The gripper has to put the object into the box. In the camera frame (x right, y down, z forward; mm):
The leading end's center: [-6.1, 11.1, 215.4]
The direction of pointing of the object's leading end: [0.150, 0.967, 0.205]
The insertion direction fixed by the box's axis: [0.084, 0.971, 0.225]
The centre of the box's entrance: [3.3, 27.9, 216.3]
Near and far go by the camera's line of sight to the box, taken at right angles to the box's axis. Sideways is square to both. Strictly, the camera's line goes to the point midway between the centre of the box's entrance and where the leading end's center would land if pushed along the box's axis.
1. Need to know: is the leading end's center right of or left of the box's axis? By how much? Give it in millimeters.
Left, 7.8 mm

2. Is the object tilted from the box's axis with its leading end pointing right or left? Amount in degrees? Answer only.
Right, 4°

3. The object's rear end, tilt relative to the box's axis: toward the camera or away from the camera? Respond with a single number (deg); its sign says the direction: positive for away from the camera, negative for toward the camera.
+1

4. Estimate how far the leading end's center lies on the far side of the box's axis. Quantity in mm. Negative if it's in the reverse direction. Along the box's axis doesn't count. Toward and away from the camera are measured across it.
+3.2
